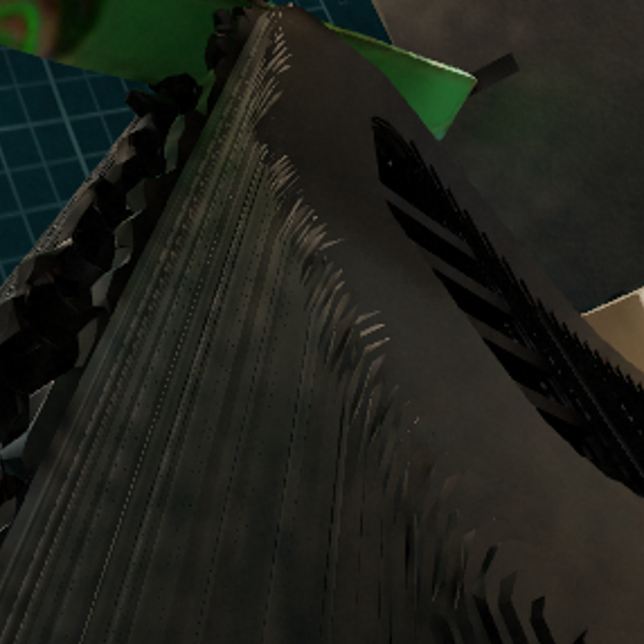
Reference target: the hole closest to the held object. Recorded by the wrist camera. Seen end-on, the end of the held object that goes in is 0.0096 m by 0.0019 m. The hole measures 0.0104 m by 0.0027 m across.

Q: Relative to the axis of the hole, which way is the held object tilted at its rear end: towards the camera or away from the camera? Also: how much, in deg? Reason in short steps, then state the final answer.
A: If it were straight, the held object would be seen about 24° from end-on
It's seen about 23° from end-on
Its rear end leans 24 - 23 = 1° towards the camera, so its leading end points away from the camera
Answer: 1° towards

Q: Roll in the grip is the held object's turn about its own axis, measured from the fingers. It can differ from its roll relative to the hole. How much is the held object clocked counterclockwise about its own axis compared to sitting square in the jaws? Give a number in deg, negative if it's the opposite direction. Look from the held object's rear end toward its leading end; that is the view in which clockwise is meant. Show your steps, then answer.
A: Across its leading end, its midline runs from [436, 137] to [473, 76]
Square in the fingers, that would run from [426, 126] to [483, 86]
So it's rolled about 24° counterclockwise
Answer: 24

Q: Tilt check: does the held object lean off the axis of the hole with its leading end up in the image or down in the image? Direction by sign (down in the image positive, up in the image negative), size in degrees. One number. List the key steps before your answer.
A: Leading end at [454, 106]
50 mm back along its center line: [234, 45]
If it were straight, that would be at [227, 54]
The difference has a component of 11.0 px up in the image
At about 11.31 px/mm, that's 11.0 / 11.31 = 1.0 mm
Its rear end leans asin(1.0 / 50) = 1° that way, so its leading end points down in the image
Answer: 1

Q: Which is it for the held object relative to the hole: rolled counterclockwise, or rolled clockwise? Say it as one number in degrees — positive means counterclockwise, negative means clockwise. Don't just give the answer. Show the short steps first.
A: Across its leading end, its midline runs from [436, 137] to [473, 76]
Matched to the hole, that would run from [424, 122] to [486, 91]
So it's rolled about 33° counterclockwise
Answer: 33

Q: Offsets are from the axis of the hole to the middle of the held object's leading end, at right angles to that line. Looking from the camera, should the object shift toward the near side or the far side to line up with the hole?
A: Near side

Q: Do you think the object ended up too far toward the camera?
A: No

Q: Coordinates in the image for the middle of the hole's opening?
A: [481, 78]

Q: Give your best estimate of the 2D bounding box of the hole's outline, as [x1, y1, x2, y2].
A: [444, 52, 520, 105]

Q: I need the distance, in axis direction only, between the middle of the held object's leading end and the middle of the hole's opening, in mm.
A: 3.1

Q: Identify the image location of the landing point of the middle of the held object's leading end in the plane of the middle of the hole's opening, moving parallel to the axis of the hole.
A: [464, 108]
